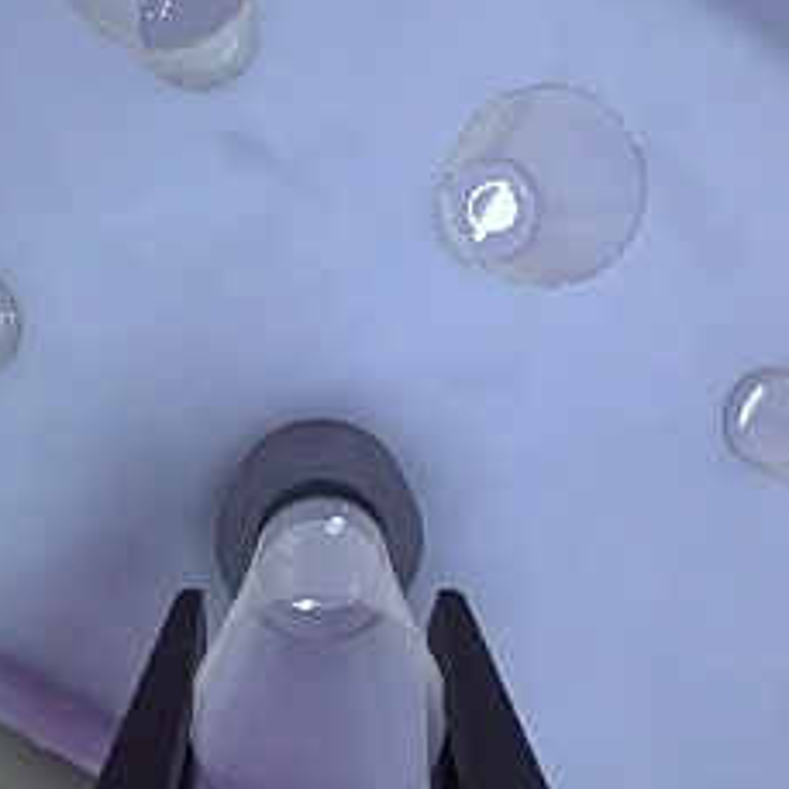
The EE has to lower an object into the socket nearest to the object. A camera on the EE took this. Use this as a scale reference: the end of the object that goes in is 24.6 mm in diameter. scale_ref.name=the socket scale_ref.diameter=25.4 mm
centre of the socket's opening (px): (320, 542)
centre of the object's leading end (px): (321, 556)
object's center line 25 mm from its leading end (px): (319, 615)
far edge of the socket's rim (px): (321, 605)
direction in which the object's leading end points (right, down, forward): [-0.04, -0.19, 0.98]
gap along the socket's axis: 11.0 mm
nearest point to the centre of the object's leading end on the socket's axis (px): (320, 558)
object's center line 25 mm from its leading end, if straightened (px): (322, 601)
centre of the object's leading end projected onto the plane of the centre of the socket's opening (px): (321, 540)

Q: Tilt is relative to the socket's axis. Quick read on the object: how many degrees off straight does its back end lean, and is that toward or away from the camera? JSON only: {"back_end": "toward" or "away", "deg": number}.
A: {"back_end": "away", "deg": 5.4}

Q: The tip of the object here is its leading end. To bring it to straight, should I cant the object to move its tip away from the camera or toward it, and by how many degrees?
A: Tip away from the camera, 5.4°
